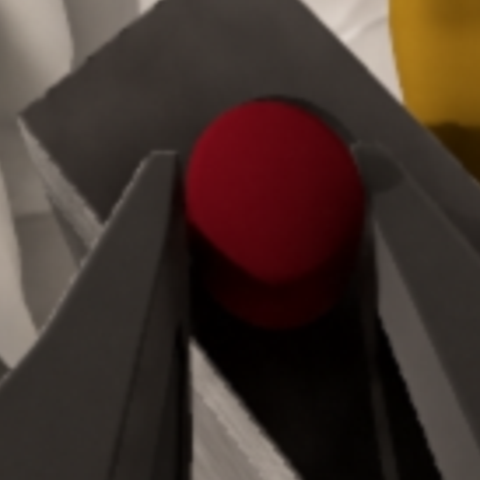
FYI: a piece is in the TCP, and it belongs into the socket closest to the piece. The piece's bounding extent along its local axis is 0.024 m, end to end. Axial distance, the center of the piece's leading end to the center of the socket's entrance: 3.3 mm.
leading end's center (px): (269, 233)
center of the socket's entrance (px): (285, 186)
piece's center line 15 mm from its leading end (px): (285, 207)
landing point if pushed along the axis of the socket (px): (266, 239)
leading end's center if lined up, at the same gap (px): (288, 179)
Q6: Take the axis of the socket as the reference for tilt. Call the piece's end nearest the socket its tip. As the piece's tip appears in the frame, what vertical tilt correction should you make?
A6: Tip tilted down
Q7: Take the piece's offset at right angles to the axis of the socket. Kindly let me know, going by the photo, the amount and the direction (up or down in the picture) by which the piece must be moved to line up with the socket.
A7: Up, 5.4 mm
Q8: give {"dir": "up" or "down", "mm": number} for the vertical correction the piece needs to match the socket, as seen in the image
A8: {"dir": "up", "mm": 5.4}
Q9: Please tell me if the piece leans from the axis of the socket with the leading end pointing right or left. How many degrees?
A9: 1° right
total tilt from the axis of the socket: 2°
